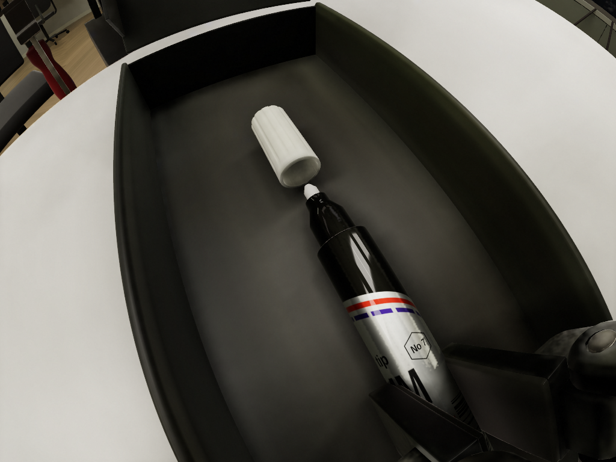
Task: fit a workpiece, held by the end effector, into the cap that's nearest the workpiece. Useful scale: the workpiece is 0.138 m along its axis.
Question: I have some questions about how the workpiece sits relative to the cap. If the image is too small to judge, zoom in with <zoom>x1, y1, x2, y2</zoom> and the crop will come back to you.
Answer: <zoom>240, 140, 370, 270</zoom>
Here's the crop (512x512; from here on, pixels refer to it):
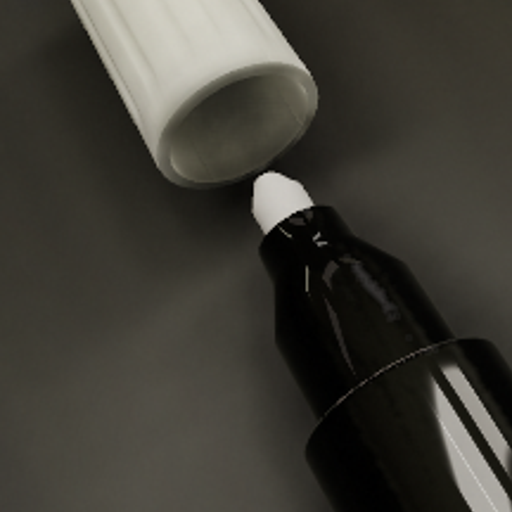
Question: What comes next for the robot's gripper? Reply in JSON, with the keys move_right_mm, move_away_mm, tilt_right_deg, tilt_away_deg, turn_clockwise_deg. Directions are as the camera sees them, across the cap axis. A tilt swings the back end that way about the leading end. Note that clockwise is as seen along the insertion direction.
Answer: {"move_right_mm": 0.3, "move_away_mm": -1.5, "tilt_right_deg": -1, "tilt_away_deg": 0, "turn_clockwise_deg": 0}
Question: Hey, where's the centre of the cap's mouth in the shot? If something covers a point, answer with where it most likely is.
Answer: (240, 130)
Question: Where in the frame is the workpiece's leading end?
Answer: (262, 176)
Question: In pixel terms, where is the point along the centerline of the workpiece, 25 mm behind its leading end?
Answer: (430, 451)
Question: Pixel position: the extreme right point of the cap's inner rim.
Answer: (305, 91)
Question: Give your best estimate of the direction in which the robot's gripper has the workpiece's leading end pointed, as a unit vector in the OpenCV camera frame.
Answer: [-0.45, -0.80, 0.41]
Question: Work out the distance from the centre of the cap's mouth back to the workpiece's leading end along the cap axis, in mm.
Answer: 4 mm
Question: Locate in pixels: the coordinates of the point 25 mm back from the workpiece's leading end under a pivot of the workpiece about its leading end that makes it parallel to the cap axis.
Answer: (426, 453)
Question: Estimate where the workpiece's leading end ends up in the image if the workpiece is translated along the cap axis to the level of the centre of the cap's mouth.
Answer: (242, 142)
